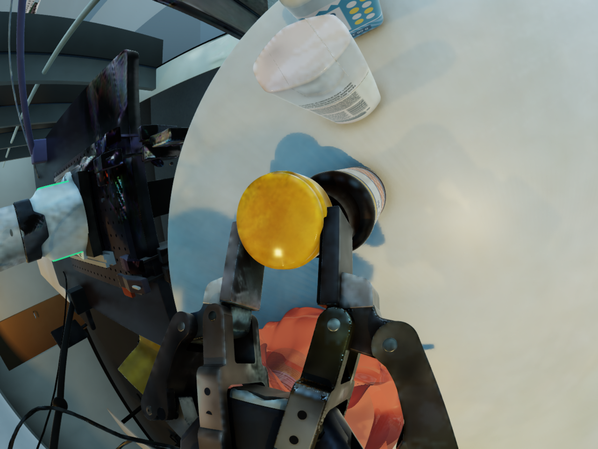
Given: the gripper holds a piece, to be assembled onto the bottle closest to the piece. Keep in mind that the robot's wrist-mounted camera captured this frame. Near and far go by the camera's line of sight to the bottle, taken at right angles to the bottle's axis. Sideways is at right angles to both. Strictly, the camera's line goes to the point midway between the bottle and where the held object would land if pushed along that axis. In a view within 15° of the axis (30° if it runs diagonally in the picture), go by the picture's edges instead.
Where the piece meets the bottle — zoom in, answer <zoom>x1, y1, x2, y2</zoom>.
<zoom>230, 150, 380, 300</zoom>
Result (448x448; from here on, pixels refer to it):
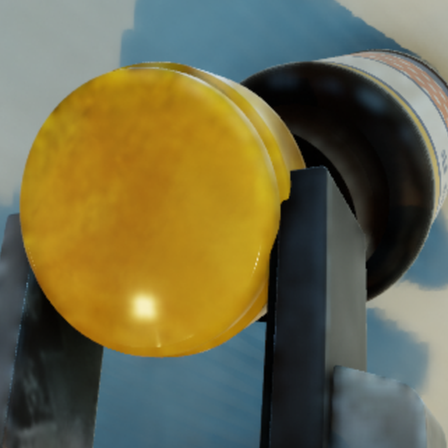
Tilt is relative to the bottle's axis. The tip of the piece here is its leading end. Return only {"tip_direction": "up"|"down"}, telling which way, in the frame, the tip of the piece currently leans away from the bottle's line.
{"tip_direction": "down"}
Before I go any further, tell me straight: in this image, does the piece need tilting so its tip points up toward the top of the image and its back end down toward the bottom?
Yes
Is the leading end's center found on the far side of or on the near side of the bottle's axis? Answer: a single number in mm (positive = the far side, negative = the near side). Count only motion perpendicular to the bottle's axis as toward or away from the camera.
5
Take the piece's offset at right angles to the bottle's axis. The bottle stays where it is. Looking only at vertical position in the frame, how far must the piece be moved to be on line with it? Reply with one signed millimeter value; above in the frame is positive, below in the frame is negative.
-8 mm
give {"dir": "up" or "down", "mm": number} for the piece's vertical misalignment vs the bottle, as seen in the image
{"dir": "up", "mm": 8}
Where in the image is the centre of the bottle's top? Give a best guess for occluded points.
[258, 226]
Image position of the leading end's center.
[182, 206]
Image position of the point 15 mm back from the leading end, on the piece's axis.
[132, 214]
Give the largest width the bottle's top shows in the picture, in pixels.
203 px
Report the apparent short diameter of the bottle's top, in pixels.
185 px
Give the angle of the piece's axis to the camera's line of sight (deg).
27°
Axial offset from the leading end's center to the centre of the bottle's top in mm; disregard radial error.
8 mm
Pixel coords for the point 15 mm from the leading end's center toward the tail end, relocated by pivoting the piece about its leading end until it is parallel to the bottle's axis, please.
[135, 231]
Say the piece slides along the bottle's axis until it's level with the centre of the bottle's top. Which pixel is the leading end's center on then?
[204, 195]
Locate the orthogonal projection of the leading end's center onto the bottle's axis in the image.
[239, 240]
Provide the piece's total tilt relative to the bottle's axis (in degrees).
9°
